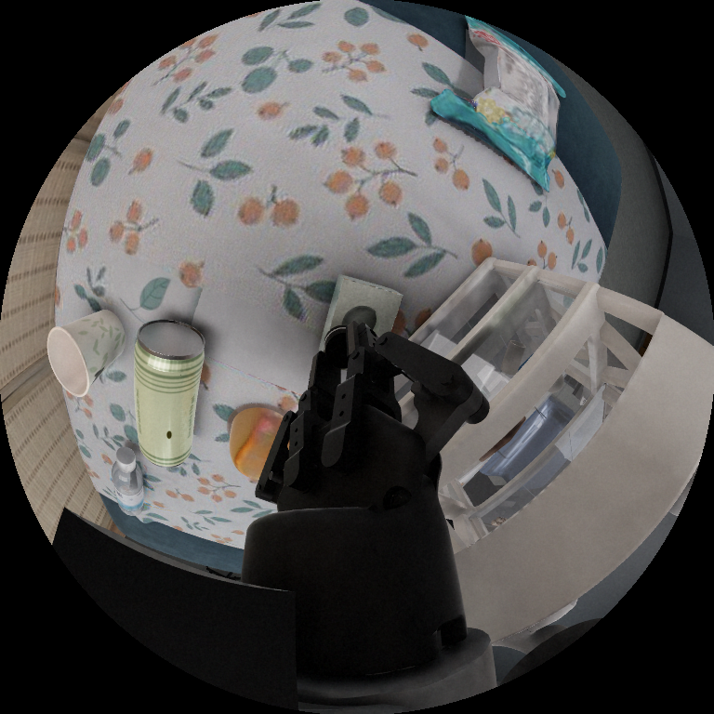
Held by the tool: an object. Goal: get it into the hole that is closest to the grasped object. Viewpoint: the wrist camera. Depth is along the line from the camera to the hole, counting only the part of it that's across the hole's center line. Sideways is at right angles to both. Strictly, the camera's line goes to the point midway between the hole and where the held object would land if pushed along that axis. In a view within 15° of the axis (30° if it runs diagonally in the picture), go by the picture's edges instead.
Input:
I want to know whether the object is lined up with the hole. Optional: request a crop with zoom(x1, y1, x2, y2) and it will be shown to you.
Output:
zoom(240, 260, 400, 420)
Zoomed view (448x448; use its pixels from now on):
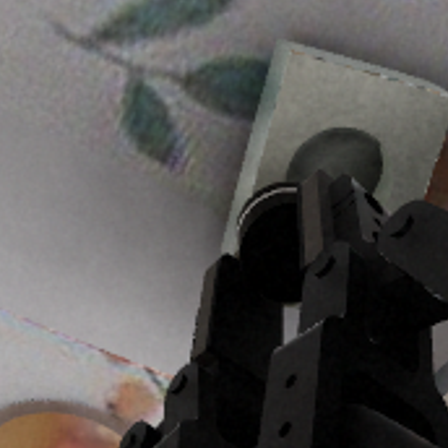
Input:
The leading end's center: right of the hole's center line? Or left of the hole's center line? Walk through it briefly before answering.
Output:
Leading end at (284, 226), hole at (340, 180)
Gap along the axis ≈ 10.4 mm
Pushed straight in, it lands at (279, 212)
Its miss has a component of 68.9 px left
Scale that way ≈ 3.45 px/mm
Offset = 68.9 / 3.45 = 20.0 mm
Answer: left
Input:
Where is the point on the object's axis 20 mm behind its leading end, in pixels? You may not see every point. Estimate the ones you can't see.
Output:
(294, 254)
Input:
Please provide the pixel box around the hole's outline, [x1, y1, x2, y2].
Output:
[285, 127, 393, 231]
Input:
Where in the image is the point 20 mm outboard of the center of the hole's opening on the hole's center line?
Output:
(355, 204)
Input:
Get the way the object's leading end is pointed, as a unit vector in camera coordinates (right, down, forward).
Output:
[-0.19, -0.42, 0.89]
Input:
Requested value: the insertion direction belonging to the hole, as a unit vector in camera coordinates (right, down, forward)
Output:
[-0.19, -0.43, 0.88]
